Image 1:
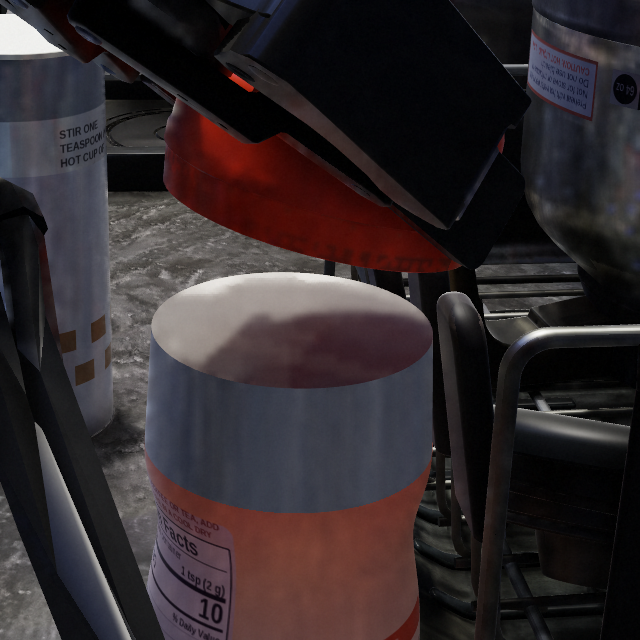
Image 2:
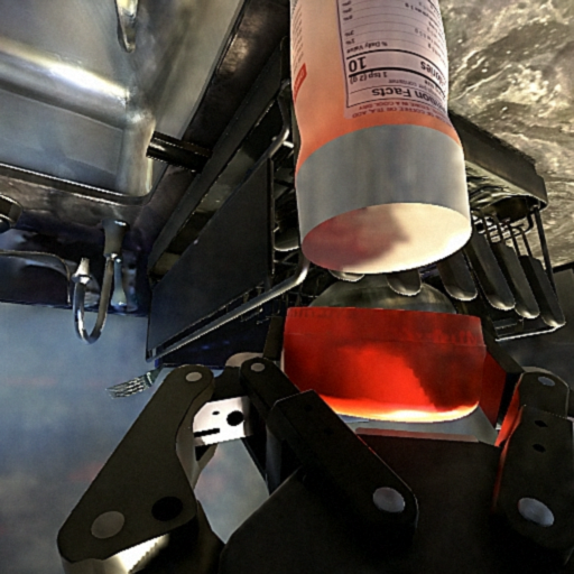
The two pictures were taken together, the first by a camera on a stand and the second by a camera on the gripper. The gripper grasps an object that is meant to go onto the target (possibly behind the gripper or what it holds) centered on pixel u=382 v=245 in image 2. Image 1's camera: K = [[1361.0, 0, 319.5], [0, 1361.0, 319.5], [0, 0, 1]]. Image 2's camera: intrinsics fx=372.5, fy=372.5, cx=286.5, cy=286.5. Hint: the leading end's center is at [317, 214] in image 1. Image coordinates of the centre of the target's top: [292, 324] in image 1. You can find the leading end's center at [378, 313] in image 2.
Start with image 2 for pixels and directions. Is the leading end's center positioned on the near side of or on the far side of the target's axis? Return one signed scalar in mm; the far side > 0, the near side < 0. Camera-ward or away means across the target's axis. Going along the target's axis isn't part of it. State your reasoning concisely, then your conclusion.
Image 2: leading end at [378, 313], target at [382, 245]
Image 1: leading end at [317, 214], target at [292, 324]
Let g be the gap along the axis, d the offset away from image 2's camera, and s the offset to the right in image 2
s ≈ -3.9 mm
In image 2 it looks 26.3 mm out along the axis: 0.91 g + 0.4 d + 0.01 s = 26.3
In image 1 it looks 4.7 mm across the axis (right is positive): 0.59 d - 0.81 s = 4.7
Solving: g = 27.8 mm, d = 2.6 mm
So: +2.6
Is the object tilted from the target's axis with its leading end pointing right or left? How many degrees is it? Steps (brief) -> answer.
Leading end at [378, 313]
30 mm back along its center line: [375, 390]
If it were straight, that would be at [385, 391]
The difference has a component of 9.6 px left
At about 2.71 px/mm, that's 9.6 / 2.71 = 3.5 mm
Its tail end leans asin(3.5 / 30) = 7° that way, so its leading end points right
So: Right, 7°
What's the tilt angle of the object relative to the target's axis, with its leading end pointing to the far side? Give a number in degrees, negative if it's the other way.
-11
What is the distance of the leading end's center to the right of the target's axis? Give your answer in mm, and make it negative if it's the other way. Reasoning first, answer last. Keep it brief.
Leading end at [378, 313], target at [382, 245]
Gap along the axis ≈ 27.6 mm
Pushed straight on, it lands at [372, 249]
Its miss has a component of 9.7 px left
Scale that way ≈ 2.49 px/mm
Offset = 9.7 / 2.49 = 3.9 mm
So: -3.9
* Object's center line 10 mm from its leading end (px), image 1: [328, 173]
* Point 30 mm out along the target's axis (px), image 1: [297, 203]
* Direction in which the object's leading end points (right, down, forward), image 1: [-0.25, 0.92, 0.31]
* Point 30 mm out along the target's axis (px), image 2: [389, 317]
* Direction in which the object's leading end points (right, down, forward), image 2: [0.06, -0.99, 0.10]
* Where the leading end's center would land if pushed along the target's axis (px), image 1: [313, 325]
